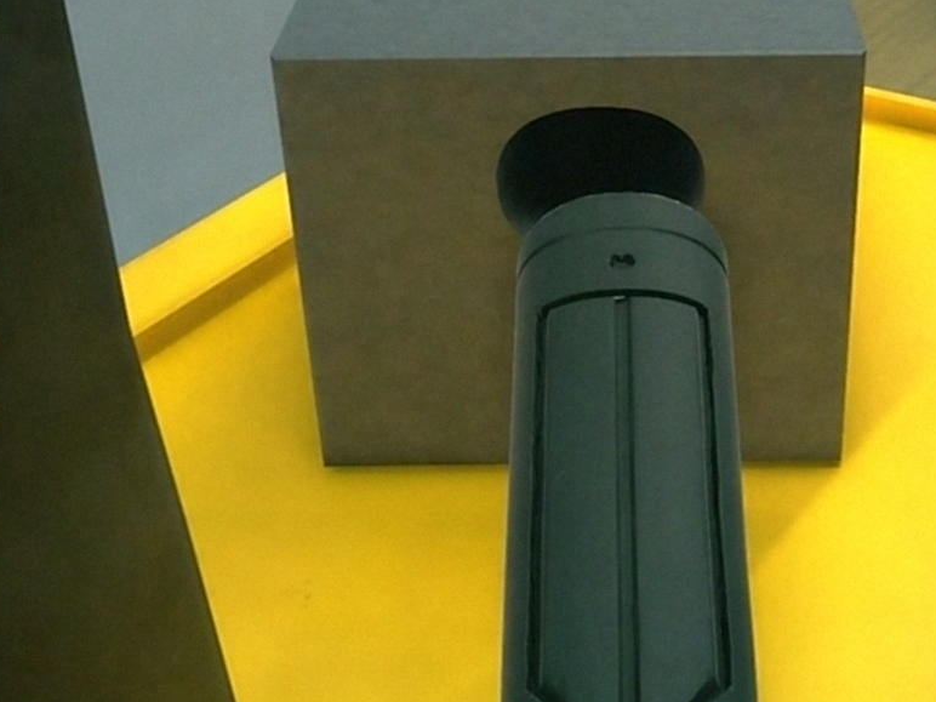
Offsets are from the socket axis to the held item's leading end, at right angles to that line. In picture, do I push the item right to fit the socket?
No
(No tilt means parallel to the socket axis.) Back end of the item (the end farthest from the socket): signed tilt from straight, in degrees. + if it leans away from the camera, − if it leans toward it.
7°
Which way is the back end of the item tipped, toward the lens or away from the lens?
Away from the lens
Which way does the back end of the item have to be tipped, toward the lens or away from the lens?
Toward the lens
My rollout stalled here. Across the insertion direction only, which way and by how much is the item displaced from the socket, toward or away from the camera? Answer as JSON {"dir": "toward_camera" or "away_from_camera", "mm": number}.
{"dir": "toward_camera", "mm": 4}
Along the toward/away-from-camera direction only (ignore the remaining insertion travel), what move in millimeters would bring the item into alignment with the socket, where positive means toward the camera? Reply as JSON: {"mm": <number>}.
{"mm": -4}
